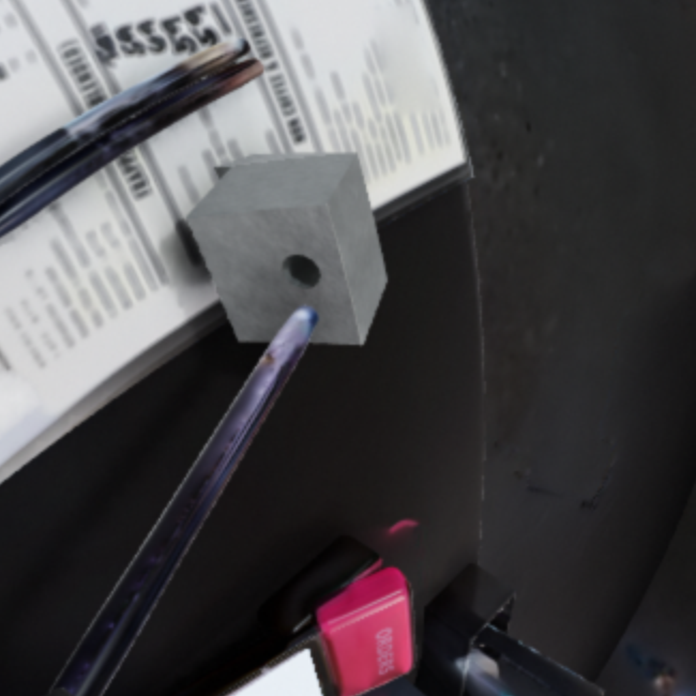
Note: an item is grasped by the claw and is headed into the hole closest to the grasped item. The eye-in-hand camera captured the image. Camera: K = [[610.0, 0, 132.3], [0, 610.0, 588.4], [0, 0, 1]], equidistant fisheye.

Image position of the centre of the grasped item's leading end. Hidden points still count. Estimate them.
(307, 314)
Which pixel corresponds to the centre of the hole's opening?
(300, 271)
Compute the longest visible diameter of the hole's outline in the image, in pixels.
41 px
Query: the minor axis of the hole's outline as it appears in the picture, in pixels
31 px
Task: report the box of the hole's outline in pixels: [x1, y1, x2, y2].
[280, 254, 320, 288]
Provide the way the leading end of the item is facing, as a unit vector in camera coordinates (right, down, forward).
[0.50, -0.81, 0.30]
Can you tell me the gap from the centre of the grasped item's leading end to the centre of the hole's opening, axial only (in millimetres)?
6.7 mm
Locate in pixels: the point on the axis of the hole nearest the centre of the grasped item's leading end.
(294, 283)
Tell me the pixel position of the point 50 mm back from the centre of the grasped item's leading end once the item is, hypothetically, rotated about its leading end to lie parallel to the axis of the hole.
(252, 421)
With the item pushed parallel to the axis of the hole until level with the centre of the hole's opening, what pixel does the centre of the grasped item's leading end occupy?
(313, 303)
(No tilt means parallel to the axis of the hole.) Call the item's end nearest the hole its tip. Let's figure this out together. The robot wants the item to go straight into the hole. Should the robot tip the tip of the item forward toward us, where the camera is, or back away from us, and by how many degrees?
Back away from us, 2 degrees.
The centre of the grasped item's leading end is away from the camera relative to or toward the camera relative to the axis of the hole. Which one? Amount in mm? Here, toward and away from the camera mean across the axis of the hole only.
Away, 9.0 mm
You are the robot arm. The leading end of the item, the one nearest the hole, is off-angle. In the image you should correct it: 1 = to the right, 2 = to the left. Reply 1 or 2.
2
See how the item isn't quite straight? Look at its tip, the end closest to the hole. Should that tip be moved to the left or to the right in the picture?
Left
